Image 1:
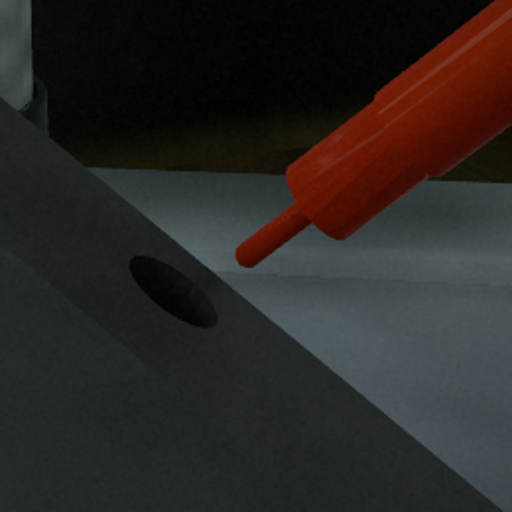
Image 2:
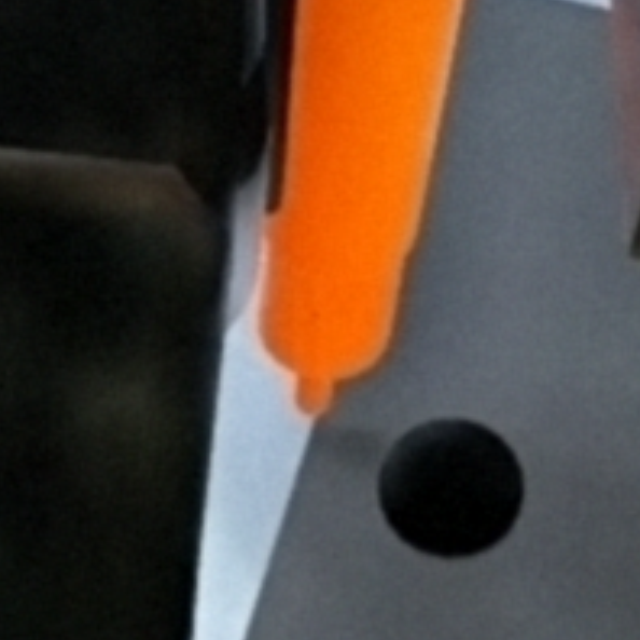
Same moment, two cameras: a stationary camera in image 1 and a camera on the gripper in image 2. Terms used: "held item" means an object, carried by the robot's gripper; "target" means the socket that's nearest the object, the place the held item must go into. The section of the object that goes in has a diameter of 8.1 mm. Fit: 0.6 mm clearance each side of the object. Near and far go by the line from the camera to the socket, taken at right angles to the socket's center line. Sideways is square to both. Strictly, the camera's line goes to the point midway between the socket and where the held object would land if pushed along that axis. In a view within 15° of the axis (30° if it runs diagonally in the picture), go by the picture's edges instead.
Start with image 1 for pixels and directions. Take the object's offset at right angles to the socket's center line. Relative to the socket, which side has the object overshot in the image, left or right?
Right

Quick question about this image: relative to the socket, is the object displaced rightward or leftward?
It's displaced rightward.

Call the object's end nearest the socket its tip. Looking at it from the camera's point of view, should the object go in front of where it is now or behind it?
front

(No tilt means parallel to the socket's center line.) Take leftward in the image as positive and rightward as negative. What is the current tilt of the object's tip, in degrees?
13.6°

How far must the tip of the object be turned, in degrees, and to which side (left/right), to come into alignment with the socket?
13.6 degrees, right

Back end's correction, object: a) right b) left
b

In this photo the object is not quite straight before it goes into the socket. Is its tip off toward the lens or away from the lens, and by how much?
Away from the lens, 4.5°

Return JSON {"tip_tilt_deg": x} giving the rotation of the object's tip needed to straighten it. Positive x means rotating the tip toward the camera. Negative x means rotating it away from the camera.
{"tip_tilt_deg": 4.5}

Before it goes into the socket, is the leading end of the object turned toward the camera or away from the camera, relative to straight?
away
